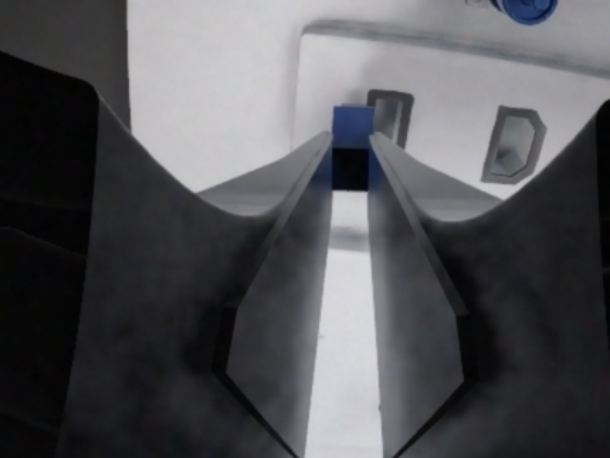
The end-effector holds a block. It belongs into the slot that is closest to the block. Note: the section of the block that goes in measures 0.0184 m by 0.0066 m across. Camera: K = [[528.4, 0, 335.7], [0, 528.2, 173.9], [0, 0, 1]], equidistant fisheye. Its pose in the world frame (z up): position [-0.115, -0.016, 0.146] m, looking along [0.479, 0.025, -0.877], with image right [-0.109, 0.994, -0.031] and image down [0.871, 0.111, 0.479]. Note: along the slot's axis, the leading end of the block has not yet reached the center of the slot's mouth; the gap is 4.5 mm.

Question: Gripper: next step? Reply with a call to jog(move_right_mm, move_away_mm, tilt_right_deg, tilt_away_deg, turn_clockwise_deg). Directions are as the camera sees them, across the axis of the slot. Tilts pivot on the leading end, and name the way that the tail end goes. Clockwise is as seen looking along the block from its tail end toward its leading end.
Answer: jog(8.5, 1.2, 0, 10, 6)
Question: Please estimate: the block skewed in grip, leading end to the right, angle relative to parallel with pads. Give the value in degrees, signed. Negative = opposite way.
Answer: 0
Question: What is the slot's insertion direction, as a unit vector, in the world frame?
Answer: [0.00, 0.00, -1.00]
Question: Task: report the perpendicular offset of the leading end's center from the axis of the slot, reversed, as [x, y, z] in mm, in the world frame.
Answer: [-0.5, 8.6, 0.0]
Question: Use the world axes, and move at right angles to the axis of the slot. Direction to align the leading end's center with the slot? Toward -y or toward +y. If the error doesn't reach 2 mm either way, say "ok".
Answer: +y
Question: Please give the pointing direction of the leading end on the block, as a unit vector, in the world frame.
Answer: [0.17, 0.03, -0.99]
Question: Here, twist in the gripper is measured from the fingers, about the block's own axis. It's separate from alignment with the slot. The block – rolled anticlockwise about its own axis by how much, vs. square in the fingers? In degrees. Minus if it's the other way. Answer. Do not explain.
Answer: 0
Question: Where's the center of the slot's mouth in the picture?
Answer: (384, 133)
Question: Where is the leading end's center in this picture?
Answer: (352, 138)
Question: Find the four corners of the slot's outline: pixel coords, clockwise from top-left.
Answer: (376, 98), (404, 101), (392, 166), (366, 163)
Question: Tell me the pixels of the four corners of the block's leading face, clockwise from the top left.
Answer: (341, 103), (366, 104), (364, 171), (339, 171)
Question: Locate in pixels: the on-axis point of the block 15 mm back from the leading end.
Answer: (352, 154)
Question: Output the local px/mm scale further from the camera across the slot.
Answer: 3.4
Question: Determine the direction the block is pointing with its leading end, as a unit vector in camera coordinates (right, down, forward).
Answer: [0.04, -0.32, 0.95]
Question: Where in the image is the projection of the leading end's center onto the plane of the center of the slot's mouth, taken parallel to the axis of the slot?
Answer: (353, 131)
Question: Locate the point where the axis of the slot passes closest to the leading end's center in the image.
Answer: (385, 140)
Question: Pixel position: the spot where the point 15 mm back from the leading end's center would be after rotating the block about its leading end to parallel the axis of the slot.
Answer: (352, 164)
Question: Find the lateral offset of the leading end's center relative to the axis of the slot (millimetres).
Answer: 8.6
